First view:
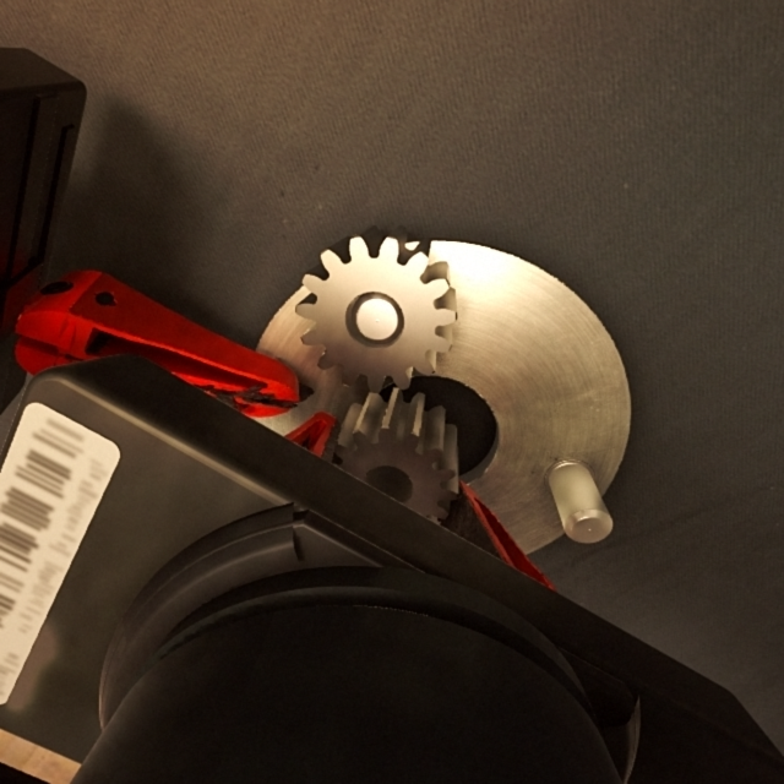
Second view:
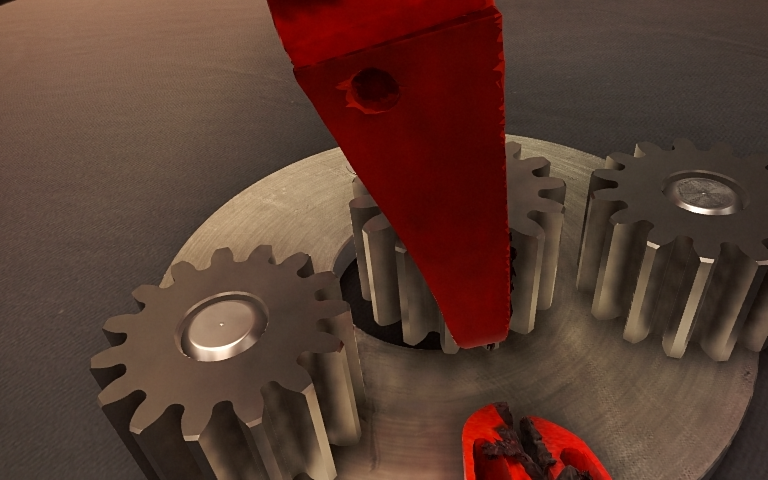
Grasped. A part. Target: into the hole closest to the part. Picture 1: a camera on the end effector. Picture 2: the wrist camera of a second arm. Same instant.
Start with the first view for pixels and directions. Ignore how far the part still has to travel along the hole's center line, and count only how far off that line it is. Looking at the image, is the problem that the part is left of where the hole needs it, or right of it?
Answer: It's left of it.
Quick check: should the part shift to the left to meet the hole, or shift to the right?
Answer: It should shift to the right.
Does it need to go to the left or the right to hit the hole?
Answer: right
